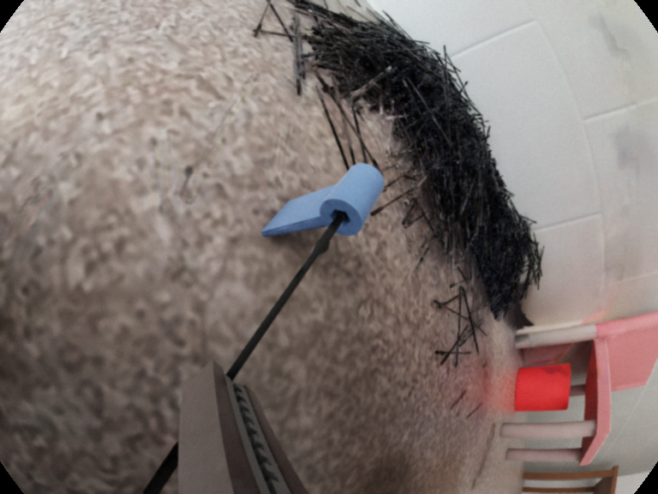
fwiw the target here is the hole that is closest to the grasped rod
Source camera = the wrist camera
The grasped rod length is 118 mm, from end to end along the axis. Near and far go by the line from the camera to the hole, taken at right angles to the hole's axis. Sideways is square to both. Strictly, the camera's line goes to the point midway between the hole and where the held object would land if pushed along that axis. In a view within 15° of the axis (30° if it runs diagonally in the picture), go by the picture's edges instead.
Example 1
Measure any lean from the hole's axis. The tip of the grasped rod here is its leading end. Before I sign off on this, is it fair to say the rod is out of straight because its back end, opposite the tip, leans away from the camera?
No

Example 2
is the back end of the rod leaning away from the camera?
no

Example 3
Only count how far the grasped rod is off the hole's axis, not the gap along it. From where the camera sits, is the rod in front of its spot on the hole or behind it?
in front

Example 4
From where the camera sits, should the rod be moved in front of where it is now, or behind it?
behind
